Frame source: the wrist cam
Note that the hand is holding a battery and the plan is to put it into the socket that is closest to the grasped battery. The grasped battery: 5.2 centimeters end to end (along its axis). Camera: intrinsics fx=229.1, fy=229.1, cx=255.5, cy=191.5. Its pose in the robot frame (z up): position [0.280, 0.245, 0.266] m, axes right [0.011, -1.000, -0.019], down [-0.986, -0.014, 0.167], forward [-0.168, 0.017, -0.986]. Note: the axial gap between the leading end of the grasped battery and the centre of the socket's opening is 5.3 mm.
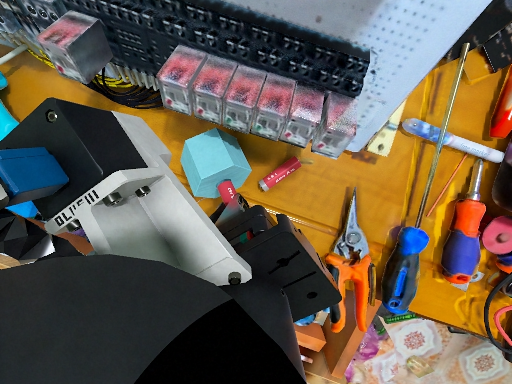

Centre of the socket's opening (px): (223, 183)
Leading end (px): (224, 184)
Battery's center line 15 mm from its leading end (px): (230, 198)
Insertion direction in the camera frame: [-0.42, -0.84, 0.33]
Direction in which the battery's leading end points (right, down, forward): [-0.43, -0.85, 0.31]
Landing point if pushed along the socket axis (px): (222, 179)

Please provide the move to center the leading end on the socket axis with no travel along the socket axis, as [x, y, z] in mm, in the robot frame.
[-4.7, -0.1, -7.9]

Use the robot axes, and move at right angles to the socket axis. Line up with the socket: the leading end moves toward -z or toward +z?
-z

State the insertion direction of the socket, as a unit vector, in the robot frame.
[0.77, 0.44, -0.46]

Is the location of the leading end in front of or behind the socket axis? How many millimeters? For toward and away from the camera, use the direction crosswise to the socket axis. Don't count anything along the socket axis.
Unclear from this view: probably between 17.0 mm in front and 7.0 mm in front. A closer look or another angle would help.
